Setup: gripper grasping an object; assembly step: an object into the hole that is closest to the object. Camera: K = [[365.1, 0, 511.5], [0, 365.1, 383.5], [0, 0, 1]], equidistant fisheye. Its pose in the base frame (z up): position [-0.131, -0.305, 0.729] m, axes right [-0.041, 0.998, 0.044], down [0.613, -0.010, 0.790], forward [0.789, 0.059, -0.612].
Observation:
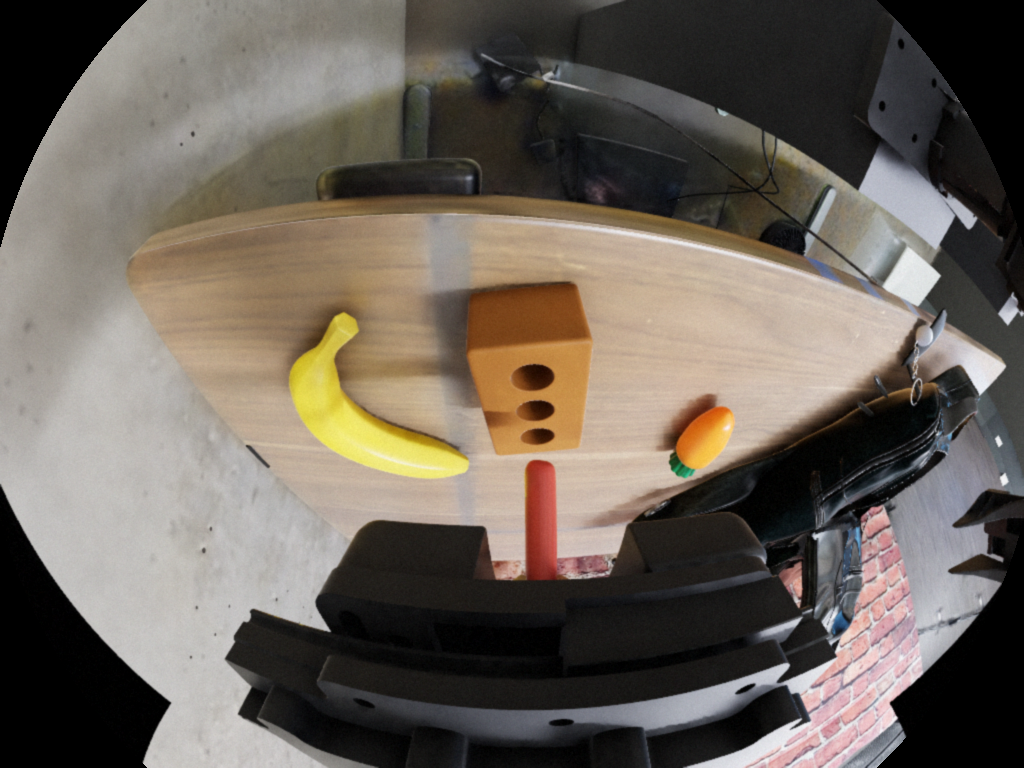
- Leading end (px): (539, 462)
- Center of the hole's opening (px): (535, 411)
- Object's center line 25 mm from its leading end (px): (536, 510)
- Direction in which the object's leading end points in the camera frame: [0.09, -0.78, 0.62]
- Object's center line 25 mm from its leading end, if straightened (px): (544, 510)
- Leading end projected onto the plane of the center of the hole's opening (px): (535, 415)
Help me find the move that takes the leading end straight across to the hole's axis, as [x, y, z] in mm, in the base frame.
[-4.3, -0.6, 0.0]
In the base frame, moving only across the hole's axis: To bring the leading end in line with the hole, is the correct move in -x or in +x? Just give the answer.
-x
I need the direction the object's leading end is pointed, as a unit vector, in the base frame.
[0.00, 0.14, -0.99]
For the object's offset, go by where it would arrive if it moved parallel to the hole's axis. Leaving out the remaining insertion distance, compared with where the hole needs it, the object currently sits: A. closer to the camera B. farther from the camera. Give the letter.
B
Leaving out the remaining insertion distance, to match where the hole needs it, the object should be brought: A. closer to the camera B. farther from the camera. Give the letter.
A
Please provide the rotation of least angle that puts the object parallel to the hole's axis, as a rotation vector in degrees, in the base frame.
[-8, 0, 0]
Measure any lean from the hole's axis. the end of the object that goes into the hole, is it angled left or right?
right
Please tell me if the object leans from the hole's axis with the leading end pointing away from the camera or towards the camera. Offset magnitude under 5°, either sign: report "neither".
neither
